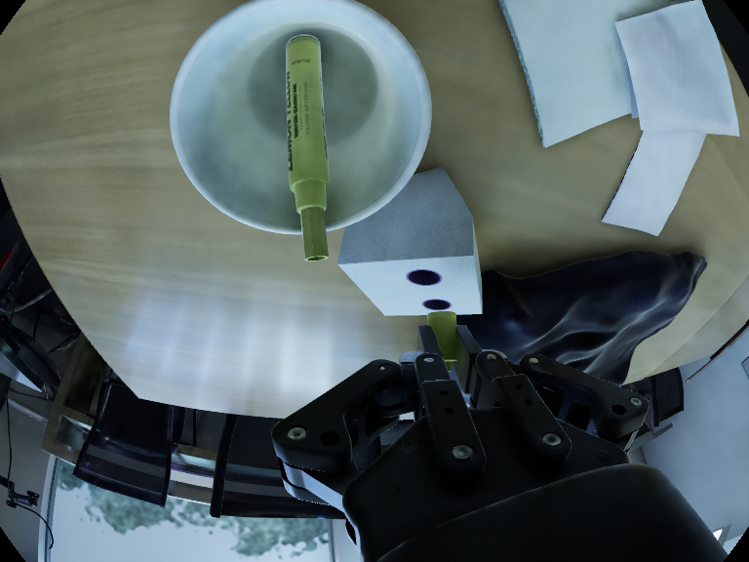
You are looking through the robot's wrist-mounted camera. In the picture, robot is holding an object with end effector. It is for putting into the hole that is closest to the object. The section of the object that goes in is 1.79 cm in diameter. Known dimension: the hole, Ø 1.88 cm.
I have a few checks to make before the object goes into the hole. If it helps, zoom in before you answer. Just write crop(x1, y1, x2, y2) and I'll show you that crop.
crop(370, 230, 510, 370)
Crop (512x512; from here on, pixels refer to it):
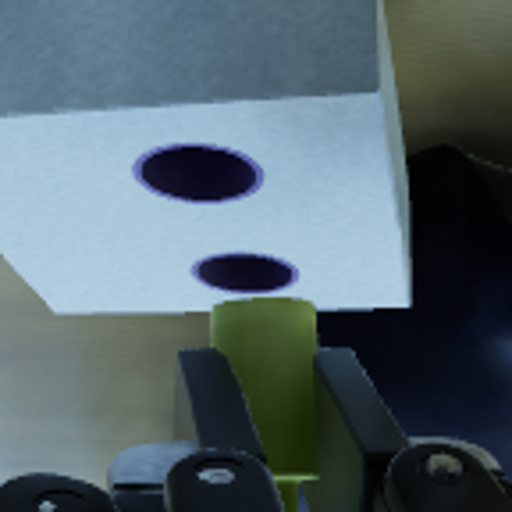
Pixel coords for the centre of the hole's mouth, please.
(198, 175)
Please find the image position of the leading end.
(263, 306)
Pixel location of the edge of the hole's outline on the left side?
(140, 171)
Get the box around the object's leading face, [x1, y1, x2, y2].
[211, 296, 315, 315]
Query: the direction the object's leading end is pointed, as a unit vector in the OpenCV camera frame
[0.02, -0.96, 0.28]
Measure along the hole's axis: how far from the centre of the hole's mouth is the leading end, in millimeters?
22.1 mm
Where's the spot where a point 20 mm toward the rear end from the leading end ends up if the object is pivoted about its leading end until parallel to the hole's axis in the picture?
(255, 434)
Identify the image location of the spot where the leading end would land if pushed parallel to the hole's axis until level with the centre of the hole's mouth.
(269, 175)
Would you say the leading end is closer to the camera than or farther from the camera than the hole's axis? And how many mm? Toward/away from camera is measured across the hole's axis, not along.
closer, 1.2 mm
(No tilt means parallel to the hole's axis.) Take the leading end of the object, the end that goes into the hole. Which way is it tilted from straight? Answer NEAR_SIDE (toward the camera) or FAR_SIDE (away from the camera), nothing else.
NEAR_SIDE
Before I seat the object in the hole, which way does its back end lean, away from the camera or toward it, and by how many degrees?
Away from the camera, by 10 degrees.
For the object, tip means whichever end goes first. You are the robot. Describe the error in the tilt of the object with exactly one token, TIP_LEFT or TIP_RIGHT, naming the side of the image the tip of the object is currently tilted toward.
TIP_LEFT
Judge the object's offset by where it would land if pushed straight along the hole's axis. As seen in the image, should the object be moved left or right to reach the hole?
Left
